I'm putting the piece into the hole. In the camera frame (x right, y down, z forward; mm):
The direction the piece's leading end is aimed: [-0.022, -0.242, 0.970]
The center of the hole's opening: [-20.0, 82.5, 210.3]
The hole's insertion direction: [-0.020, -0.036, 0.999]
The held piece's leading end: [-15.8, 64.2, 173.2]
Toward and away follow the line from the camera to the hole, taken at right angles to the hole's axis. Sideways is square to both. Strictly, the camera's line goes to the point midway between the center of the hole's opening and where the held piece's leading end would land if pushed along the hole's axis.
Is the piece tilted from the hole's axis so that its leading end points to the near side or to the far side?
near side

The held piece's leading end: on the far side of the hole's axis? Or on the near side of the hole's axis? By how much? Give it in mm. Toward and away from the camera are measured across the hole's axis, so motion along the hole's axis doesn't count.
near side, 19.9 mm

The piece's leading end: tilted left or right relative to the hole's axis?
left
